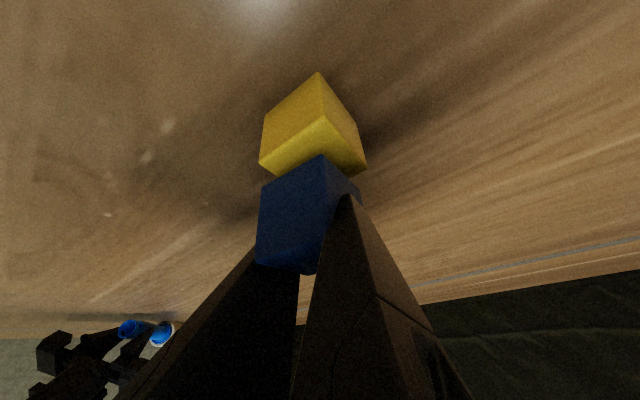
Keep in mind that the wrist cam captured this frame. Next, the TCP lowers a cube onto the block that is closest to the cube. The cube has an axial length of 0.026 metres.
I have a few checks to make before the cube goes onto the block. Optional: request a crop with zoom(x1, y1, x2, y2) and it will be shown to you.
zoom(210, 70, 410, 270)
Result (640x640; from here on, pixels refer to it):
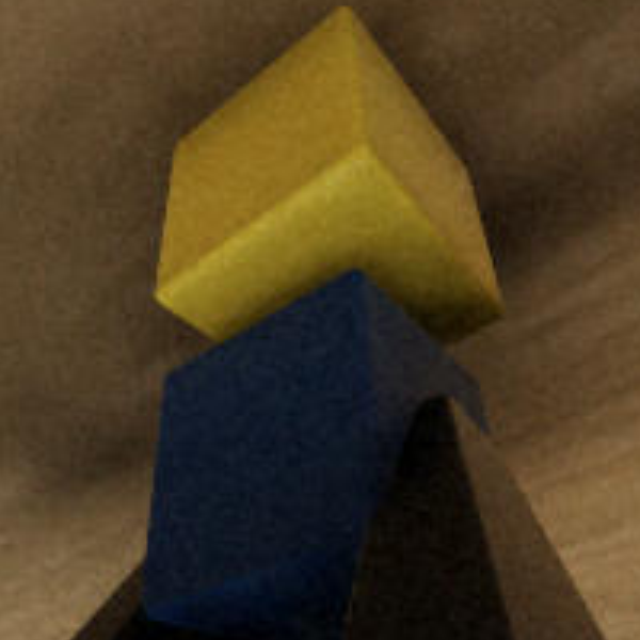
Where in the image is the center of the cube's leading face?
x=326, y=377
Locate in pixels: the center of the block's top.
x=337, y=311
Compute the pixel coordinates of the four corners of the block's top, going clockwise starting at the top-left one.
x=147, y=301, x=367, y=147, x=511, y=320, x=318, y=416
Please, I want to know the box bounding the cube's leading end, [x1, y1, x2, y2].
[160, 260, 481, 455]
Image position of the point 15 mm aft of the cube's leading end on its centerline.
x=333, y=502
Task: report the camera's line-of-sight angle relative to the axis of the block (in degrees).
46
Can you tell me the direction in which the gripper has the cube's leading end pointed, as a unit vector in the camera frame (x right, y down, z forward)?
[-0.06, -0.84, 0.53]
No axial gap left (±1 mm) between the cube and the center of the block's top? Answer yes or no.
No
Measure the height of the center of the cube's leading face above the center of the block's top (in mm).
4.4
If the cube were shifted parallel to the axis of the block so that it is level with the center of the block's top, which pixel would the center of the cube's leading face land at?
x=324, y=346
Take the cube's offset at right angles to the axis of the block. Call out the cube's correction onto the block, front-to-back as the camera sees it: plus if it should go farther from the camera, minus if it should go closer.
-5.5 mm
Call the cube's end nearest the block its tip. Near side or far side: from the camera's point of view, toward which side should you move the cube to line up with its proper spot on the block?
Near side
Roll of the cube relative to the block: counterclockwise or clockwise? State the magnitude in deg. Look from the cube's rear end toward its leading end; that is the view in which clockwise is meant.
0°
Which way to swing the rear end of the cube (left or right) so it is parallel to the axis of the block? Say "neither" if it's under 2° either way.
neither
